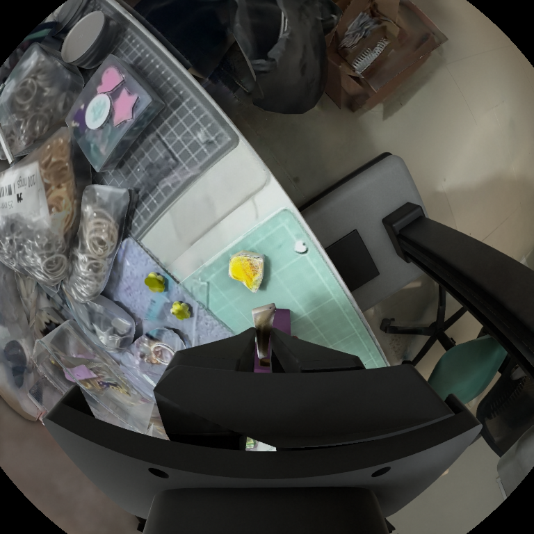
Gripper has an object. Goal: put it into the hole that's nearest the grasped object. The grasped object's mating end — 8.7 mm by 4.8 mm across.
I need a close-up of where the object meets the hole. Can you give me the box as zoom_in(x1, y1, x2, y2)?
zoom_in(200, 290, 300, 390)
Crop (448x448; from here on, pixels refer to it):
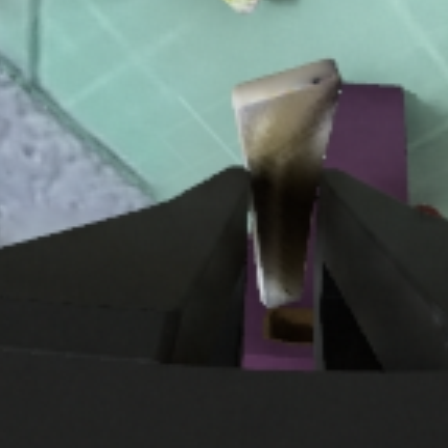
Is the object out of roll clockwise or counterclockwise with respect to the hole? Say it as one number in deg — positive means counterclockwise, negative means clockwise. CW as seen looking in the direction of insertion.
+17.5
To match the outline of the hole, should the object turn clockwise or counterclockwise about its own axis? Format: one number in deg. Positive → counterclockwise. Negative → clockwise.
-17.5
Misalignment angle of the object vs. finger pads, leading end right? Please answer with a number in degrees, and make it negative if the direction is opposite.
+1.1
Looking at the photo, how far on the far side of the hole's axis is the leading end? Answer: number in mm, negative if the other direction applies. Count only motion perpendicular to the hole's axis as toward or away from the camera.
+1.7
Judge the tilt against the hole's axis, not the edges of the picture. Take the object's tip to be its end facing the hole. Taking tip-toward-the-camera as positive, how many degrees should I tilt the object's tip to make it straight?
7.1 degrees
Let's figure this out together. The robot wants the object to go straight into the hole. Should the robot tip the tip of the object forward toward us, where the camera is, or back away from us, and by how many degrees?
Forward toward us, 7.1 degrees.
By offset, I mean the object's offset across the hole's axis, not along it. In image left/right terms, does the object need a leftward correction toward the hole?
No
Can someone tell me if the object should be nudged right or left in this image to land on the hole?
It should be nudged right.
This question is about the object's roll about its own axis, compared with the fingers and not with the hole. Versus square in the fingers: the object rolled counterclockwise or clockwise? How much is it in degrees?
13.9° counterclockwise
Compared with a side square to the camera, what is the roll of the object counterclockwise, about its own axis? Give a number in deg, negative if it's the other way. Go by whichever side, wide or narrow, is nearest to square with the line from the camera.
+14.9
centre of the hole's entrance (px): (304, 326)
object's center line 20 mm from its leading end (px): (283, 204)
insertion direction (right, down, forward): [-0.04, 0.92, 0.39]
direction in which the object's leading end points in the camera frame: [-0.04, 0.86, 0.50]
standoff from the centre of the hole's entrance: 4.7 mm
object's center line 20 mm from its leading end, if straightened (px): (284, 191)
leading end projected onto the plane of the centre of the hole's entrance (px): (279, 316)
